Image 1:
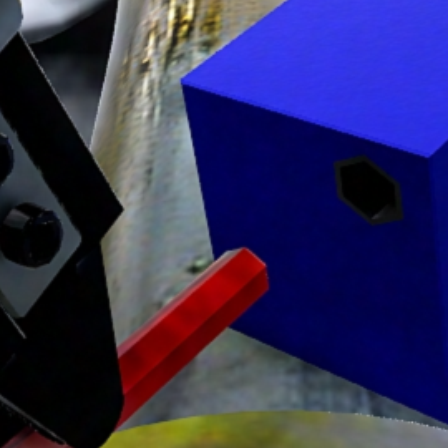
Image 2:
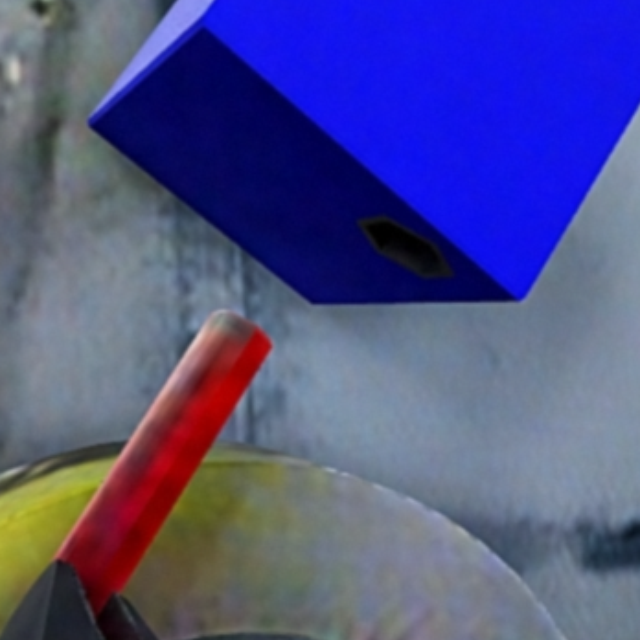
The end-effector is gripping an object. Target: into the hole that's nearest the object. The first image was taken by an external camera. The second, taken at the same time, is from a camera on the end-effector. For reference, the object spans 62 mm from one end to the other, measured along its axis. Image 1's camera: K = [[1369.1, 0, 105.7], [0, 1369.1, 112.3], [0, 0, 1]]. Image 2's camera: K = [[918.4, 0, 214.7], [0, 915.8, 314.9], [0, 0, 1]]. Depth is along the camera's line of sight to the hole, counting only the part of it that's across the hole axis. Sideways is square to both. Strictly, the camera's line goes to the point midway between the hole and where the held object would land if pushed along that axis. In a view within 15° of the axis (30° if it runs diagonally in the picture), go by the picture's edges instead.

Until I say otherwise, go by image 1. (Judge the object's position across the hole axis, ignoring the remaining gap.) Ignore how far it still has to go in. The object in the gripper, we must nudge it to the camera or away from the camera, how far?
To the camera, 8.8 mm.
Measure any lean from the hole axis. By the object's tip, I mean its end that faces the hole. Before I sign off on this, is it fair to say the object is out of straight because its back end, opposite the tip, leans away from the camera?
No
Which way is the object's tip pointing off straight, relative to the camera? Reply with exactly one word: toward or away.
away
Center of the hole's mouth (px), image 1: (368, 190)
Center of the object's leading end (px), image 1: (250, 267)
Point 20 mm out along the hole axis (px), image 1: (271, 279)
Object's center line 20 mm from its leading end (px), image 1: (146, 360)
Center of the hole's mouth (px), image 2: (404, 248)
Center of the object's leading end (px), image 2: (244, 324)
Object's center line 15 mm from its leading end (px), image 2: (162, 455)
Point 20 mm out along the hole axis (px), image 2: (297, 416)
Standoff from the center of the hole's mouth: 15.0 mm
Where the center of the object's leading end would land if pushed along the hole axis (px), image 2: (324, 204)
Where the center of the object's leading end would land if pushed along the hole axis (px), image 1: (320, 204)
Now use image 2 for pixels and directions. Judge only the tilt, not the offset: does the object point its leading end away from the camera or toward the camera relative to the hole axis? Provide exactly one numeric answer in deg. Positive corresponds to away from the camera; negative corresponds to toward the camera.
1
